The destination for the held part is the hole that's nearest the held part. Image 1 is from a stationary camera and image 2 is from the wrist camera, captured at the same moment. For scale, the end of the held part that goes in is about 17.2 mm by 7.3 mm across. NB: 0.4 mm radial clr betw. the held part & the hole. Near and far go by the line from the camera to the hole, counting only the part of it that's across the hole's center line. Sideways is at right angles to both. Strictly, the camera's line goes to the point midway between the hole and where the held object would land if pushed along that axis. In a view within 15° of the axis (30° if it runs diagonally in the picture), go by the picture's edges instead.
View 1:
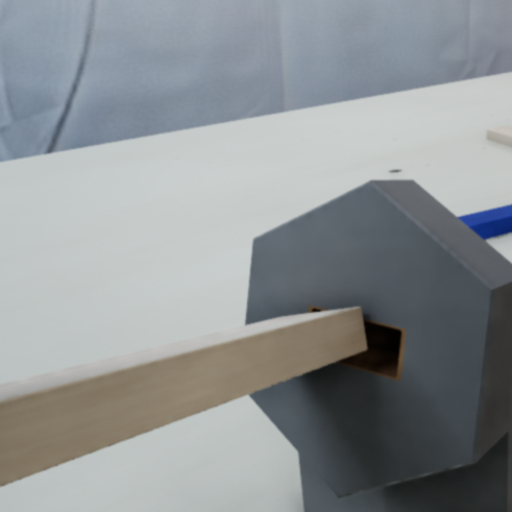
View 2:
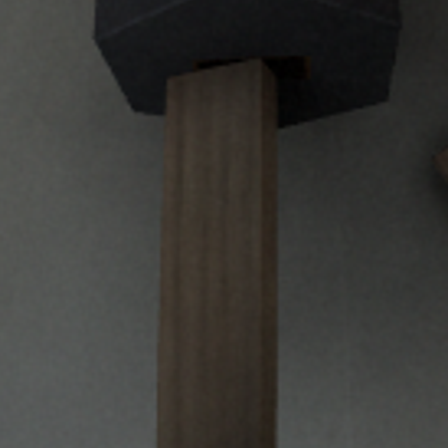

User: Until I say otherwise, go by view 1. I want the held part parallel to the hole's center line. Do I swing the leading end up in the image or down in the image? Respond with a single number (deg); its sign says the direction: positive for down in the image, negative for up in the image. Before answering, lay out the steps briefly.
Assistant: Leading end at (323, 332)
50 mm back along its center line: (50, 414)
If it were straight, that would be at (52, 427)
The difference has a component of 12.9 px up in the image
At about 9.57 px/mm, that's 12.9 / 9.57 = 1.3 mm
Its tail end leans asin(1.3 / 50) = 1° that way, so its leading end points down in the image
Final answer: -1

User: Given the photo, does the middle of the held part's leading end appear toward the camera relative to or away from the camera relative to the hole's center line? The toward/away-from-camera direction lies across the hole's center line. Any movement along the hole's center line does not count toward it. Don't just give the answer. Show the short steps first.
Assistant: View 1: leading end at (323, 332), hole at (353, 341)
View 2: leading end at (221, 76), hole at (252, 69)
Let g be the gap along the axis, d the offset away from view 1's camera, and s the offset downward in view 1
s ≈ -3.2 mm
In view 1 it looks 4.1 mm out along the axis: 0.57 g + 0.82 d + 0.02 s = 4.1
In view 2 it looks 1.0 mm out along the axis: 0.87 g + 0.27 d + 0.4 s = 1.0
Solving: g = 1.3 mm, d = 4.2 mm
Final answer: away

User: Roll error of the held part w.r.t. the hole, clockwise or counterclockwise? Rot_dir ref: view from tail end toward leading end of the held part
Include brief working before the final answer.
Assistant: Across its leading end, its midline runs from (320, 311) to (326, 354)
Matched to the hole, that would run from (326, 311) to (321, 353)
So it's rolled about 18° counterclockwise
Final answer: counterclockwise

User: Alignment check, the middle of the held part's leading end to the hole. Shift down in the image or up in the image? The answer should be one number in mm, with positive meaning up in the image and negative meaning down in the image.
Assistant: -3.2

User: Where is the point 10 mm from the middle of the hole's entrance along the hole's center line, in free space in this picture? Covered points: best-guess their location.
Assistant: (318, 355)

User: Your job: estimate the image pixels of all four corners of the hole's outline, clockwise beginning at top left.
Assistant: (312, 307), (401, 330), (396, 378), (307, 352)

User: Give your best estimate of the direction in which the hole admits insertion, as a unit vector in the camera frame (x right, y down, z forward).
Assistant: [0.45, 0.00, 0.89]

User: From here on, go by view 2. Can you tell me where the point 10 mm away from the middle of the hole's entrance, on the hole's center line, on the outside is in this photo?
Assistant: (253, 121)

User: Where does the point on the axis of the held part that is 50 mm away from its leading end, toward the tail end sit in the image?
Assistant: (218, 366)

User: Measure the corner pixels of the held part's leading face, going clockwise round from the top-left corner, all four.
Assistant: (165, 77), (260, 56), (276, 76), (185, 95)

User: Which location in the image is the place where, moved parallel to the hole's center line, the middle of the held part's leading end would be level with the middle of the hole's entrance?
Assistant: (221, 69)

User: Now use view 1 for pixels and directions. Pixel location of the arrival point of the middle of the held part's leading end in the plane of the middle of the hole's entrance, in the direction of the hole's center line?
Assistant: (328, 331)

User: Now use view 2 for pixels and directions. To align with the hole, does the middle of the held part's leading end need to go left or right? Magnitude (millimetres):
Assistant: right, 5.3 mm
